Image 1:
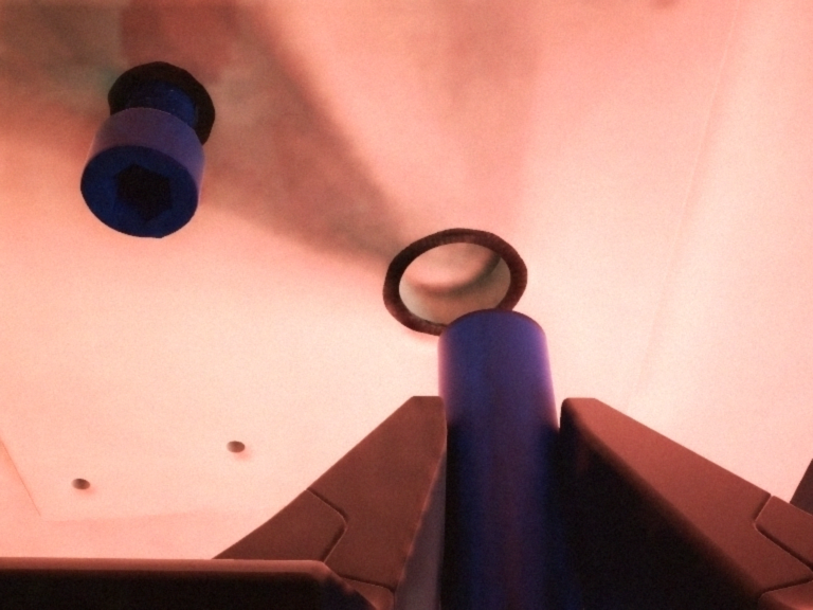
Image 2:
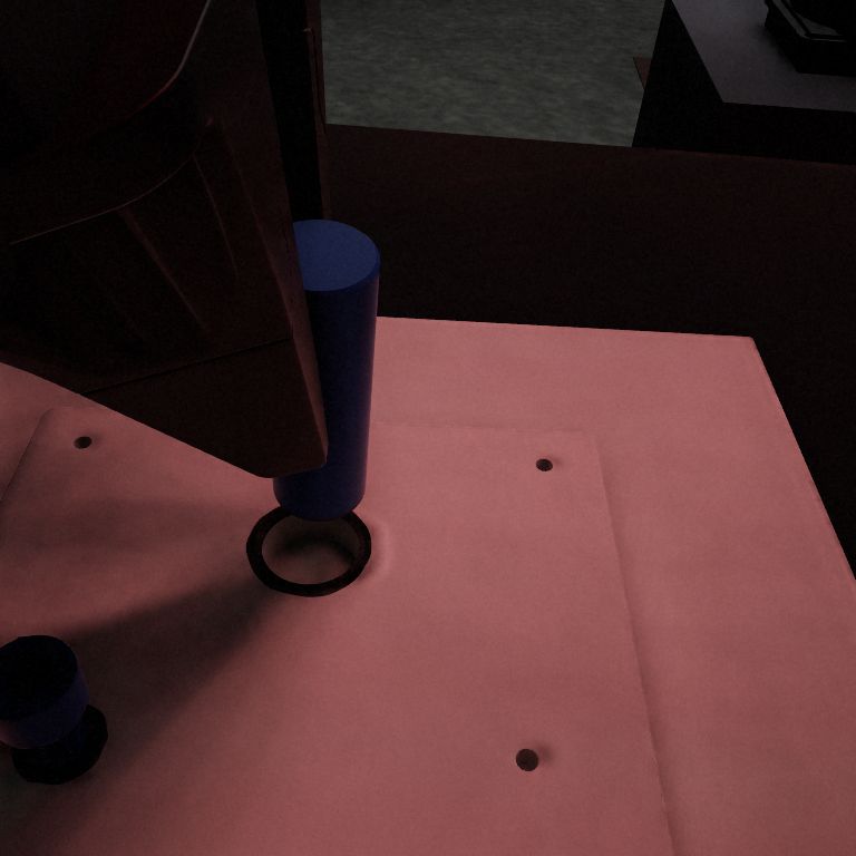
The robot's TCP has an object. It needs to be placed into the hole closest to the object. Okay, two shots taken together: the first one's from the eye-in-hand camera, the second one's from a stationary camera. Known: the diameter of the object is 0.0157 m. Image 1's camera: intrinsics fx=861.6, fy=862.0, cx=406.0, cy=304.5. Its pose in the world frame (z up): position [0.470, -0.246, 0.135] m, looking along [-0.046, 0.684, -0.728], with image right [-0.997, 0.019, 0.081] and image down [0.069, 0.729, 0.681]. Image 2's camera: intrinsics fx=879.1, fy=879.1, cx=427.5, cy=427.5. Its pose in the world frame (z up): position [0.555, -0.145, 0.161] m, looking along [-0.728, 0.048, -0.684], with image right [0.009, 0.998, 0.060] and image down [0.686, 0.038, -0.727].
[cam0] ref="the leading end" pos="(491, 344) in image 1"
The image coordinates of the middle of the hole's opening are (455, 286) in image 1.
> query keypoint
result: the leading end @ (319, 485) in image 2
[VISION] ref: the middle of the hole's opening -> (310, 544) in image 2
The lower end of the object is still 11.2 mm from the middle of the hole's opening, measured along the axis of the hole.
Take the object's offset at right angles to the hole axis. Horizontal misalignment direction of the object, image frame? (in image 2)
right
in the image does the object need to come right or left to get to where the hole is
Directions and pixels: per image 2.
left
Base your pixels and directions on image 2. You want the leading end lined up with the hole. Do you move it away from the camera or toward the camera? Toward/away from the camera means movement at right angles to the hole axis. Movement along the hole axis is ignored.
Toward
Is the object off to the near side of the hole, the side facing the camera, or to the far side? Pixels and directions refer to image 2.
far
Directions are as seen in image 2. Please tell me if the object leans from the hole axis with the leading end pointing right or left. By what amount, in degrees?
Left, 1°
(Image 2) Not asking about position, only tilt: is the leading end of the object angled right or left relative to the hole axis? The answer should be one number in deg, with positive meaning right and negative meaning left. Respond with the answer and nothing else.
-1
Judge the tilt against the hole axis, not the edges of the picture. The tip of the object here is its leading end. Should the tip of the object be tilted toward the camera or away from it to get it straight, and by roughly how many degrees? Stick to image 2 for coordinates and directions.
Toward the camera, 6°
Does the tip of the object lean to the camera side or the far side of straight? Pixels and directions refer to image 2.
It leans to the far side, by 6°.
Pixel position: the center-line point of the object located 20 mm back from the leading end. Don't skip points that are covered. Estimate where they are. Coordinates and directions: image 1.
(500, 460)
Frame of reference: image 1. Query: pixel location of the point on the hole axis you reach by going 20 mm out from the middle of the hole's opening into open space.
(473, 385)
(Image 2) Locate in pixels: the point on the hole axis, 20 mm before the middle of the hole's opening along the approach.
(307, 465)
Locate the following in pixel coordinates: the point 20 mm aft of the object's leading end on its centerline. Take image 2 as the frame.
(319, 406)
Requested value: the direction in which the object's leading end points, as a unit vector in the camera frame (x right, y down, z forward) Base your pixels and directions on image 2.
[-0.09, 0.66, 0.75]
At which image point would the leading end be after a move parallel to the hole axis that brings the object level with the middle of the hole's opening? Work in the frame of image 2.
(321, 528)
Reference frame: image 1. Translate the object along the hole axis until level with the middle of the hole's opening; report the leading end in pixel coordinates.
(480, 292)
